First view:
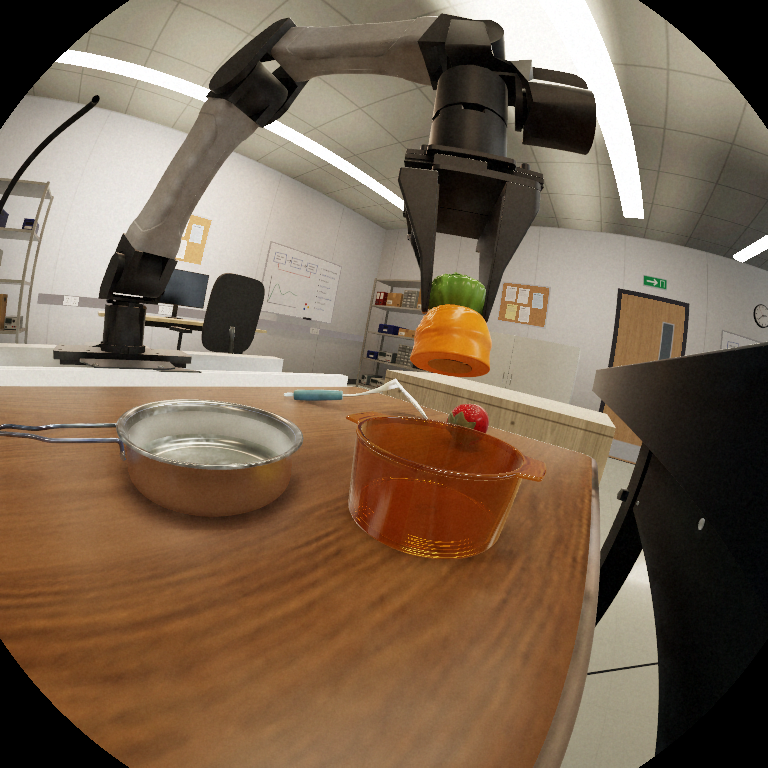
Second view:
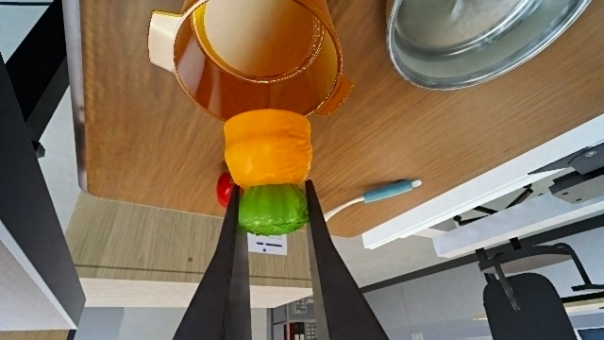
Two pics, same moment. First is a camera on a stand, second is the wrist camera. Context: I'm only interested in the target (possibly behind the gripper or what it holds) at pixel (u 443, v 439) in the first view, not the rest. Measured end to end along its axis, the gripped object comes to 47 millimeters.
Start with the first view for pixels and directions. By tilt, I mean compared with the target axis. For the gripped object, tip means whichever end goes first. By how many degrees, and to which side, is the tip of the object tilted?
3° to the right

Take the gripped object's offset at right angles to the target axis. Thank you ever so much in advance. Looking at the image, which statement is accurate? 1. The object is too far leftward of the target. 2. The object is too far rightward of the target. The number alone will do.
1

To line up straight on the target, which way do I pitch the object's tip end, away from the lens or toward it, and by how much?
Away from the lens, 18°

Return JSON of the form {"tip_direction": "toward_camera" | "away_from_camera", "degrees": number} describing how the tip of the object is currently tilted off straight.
{"tip_direction": "toward_camera", "degrees": 18}

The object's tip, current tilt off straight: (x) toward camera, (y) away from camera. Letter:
x
